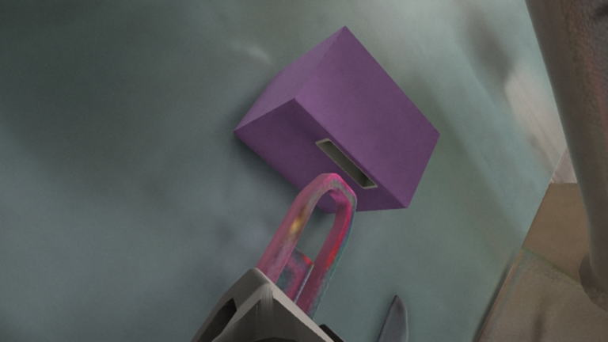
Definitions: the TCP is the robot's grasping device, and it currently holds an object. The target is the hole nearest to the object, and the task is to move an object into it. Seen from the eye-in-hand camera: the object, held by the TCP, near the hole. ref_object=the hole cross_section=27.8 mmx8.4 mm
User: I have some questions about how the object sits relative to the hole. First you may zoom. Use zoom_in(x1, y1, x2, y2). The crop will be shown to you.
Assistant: zoom_in(190, 62, 470, 342)
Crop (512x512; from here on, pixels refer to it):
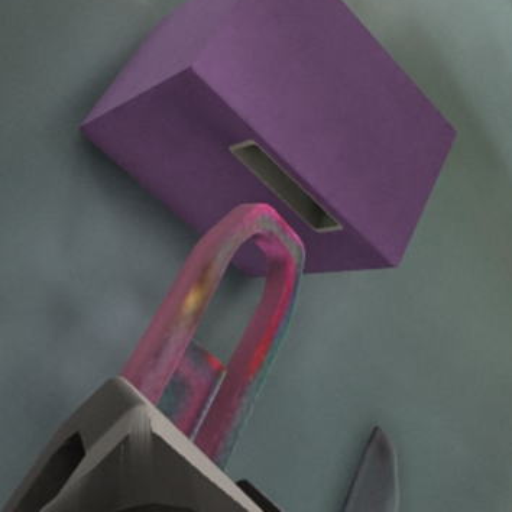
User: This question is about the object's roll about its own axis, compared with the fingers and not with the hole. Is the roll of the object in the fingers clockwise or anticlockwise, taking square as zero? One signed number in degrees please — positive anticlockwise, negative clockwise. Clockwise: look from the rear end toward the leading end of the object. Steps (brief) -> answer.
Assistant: Across its leading end, its midline runs from (253,198) to (296,246)
Square in the fingers, that would run from (246,199) to (303,246)
So it's rolled about 15° clockwise
=> -15
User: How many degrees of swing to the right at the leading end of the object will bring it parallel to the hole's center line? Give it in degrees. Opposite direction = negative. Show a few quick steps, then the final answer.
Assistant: Leading end at (275,223)
30 mm back along its center line: (211,348)
If it were straight, that would be at (207,347)
The difference has a component of 4.4 px to the right
At about 5.3 px/mm, that's 4.4 / 5.3 = 0.8 mm
Its rear end leans asin(0.8 / 30) = 2° that way, so its leading end points to the left
=> 2
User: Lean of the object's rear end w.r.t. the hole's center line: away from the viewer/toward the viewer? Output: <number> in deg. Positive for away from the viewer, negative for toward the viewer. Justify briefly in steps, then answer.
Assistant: If it were straight, the object would be seen about 64° from end-on
It's seen about 63° from end-on
Its rear end leans 64 - 63 = 1° toward the viewer, so its leading end points away from the viewer
=> -1
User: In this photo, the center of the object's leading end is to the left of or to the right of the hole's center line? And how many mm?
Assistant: right, 1.5 mm
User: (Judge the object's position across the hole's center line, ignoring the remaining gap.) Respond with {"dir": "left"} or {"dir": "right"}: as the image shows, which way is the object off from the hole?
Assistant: {"dir": "right"}
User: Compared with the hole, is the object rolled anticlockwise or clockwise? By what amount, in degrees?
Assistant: clockwise, 10°
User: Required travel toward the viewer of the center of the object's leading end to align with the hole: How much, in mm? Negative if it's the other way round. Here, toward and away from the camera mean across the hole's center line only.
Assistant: -3.4
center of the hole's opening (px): (286,188)
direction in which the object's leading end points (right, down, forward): [0.45, -0.78, 0.44]
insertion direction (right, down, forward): [0.47, -0.77, 0.43]
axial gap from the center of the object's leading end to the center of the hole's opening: 10.4 mm
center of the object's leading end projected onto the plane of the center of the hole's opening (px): (296,185)
